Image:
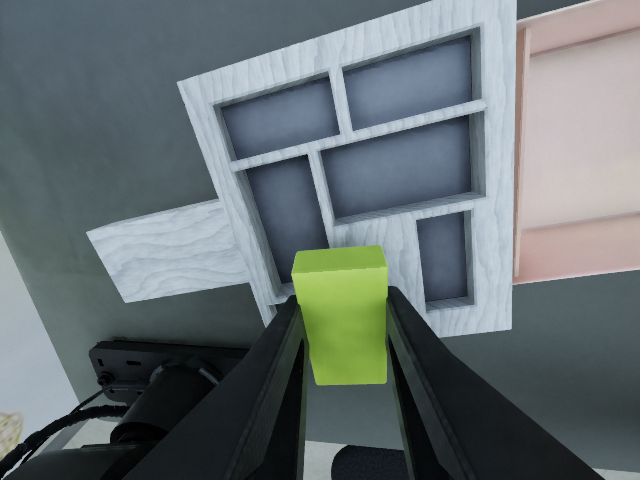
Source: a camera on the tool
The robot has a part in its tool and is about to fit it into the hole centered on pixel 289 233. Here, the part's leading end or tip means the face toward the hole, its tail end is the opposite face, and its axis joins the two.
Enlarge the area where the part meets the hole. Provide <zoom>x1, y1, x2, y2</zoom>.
<zoom>200, 50, 590, 440</zoom>
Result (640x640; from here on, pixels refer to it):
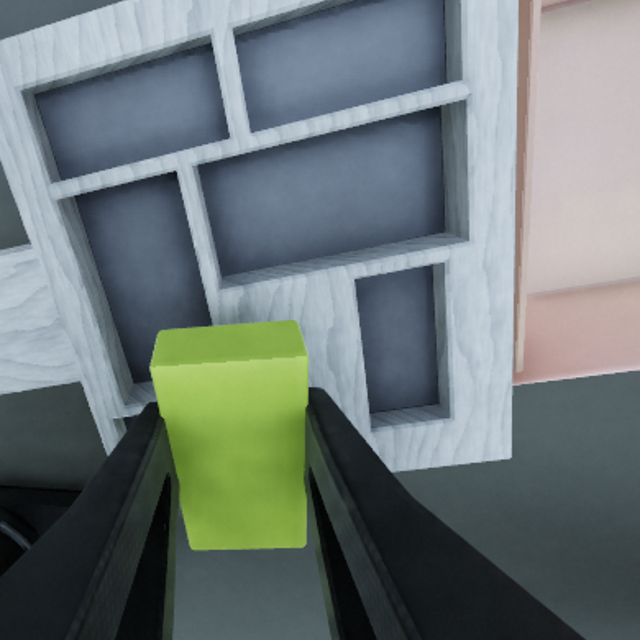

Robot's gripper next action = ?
Swing the part's tail end 5° left and 9° towards the camera, pivoting on its leading end. Roll it 7° counterclockwise, as seen from its tail end. Move the part 29.3 mm left and 17.9 mm towards the camera. Then push it straight in.

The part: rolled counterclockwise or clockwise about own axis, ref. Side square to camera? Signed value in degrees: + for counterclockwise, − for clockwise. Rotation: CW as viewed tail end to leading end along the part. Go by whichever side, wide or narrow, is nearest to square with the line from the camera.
2

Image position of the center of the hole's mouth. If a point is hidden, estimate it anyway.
(146,301)

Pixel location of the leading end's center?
(237,426)

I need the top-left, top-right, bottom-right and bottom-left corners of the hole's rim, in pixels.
(52,198), (177,168), (228,391), (121,407)

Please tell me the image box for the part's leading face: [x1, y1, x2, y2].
[156, 316, 298, 505]

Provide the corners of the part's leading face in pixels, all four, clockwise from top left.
(156,327), (298,316), (298,501), (192,505)

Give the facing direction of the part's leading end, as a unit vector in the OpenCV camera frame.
[0.05, -0.51, 0.86]

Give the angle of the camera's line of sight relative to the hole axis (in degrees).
22°

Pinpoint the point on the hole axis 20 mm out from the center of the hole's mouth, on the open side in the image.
(128,330)

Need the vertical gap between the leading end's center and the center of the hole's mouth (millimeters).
19.9 mm

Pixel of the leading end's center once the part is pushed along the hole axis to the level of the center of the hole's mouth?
(237,383)

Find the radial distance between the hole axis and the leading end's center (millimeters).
34.3 mm
